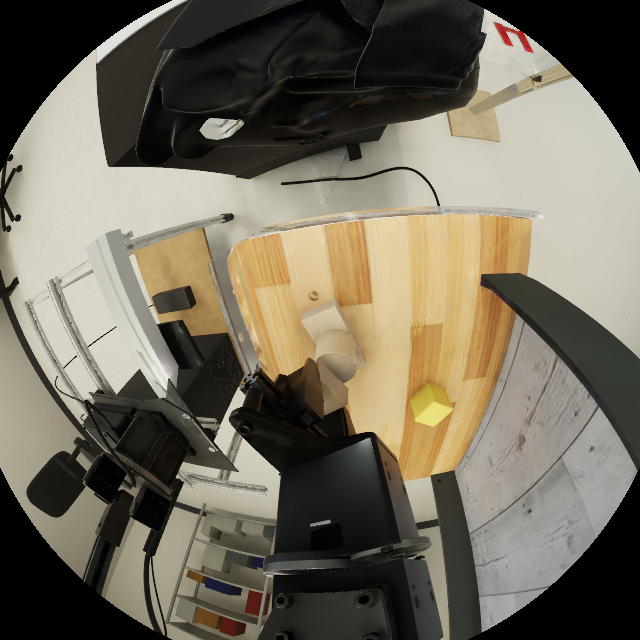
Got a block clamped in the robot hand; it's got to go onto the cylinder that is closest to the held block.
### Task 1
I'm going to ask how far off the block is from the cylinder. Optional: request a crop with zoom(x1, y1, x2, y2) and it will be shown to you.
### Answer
zoom(250, 310, 370, 430)
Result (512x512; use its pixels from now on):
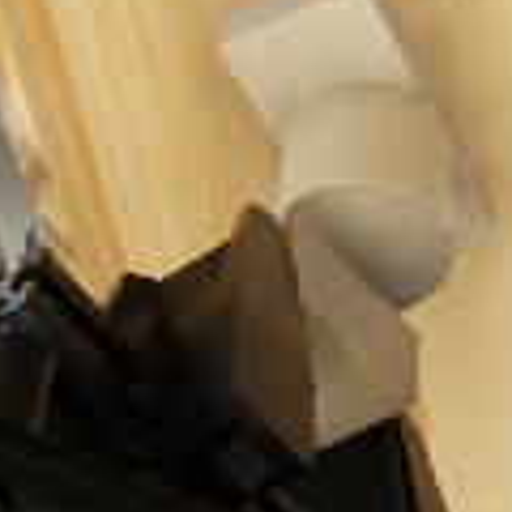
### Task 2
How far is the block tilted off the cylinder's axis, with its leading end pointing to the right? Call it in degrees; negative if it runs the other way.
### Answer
2
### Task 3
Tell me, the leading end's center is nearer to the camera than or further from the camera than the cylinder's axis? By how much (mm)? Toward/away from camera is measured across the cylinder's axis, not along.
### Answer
5.9 mm further
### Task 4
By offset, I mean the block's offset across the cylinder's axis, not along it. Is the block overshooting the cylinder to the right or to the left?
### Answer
left
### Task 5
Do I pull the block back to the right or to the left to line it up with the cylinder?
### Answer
right
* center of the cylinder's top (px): (362, 253)
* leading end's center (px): (286, 320)
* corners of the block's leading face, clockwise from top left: (151, 302), (298, 213), (423, 335), (276, 410)
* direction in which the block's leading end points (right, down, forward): [0.11, -0.47, 0.88]
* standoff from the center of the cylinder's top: 11.0 mm
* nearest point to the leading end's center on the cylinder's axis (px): (359, 299)
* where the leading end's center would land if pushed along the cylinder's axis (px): (292, 274)
